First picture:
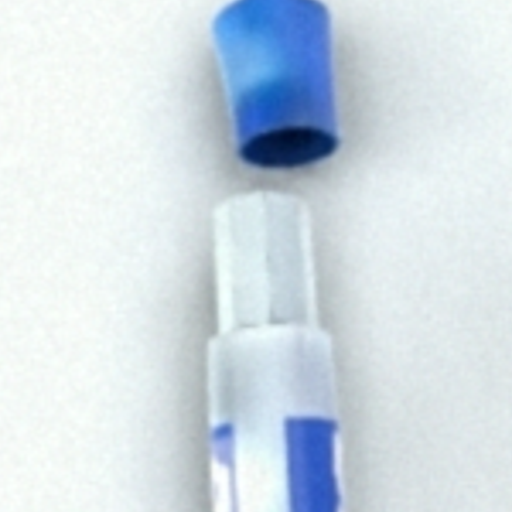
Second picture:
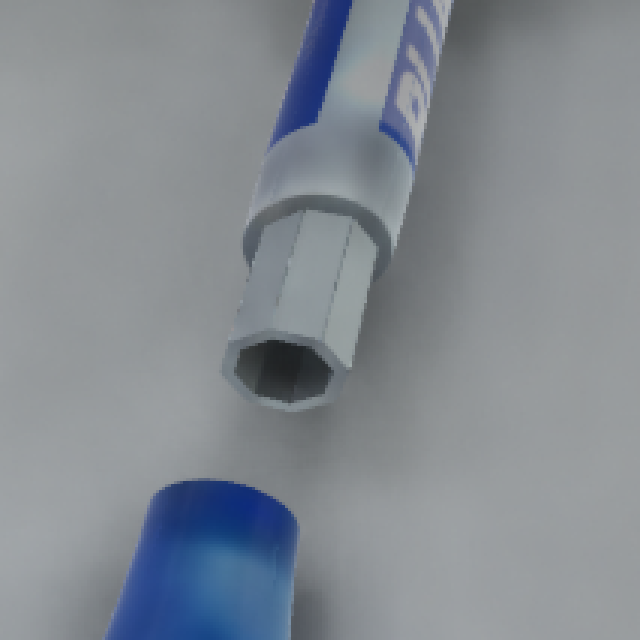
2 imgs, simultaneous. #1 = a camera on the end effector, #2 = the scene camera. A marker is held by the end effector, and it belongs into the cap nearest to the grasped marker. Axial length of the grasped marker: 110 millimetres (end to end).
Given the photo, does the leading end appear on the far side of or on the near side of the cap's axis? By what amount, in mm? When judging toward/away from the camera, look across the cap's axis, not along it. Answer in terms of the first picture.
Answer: near side, 9.5 mm
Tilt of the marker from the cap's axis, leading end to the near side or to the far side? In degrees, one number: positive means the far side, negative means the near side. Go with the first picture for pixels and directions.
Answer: 0
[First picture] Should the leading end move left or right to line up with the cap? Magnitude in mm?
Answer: right, 4.9 mm
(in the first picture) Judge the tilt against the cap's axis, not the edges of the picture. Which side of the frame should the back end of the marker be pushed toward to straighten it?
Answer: Right
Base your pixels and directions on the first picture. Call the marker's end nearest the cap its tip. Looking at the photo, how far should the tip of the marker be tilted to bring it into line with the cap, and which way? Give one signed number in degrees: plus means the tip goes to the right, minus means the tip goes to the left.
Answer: -3°
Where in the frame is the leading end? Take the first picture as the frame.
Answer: (261, 208)
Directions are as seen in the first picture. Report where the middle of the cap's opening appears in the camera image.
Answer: (288, 147)
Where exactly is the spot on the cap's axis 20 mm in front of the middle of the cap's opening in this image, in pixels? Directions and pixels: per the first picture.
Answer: (304, 269)
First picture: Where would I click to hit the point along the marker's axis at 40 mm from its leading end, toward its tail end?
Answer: (278, 497)
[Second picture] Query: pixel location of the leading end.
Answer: (282, 371)
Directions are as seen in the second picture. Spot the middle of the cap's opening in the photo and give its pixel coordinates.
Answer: (221, 522)
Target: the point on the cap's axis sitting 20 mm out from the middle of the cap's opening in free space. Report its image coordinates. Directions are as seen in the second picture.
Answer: (251, 383)
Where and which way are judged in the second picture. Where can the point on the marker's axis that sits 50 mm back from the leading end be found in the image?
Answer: (360, 84)
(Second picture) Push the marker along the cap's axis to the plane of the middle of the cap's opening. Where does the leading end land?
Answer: (262, 473)
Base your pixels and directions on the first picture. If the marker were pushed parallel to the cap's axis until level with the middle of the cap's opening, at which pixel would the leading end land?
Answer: (251, 124)
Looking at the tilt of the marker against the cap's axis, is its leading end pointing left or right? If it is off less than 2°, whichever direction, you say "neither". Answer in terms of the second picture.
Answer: left
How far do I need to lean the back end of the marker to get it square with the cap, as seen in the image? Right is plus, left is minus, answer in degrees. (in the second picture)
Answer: -3°
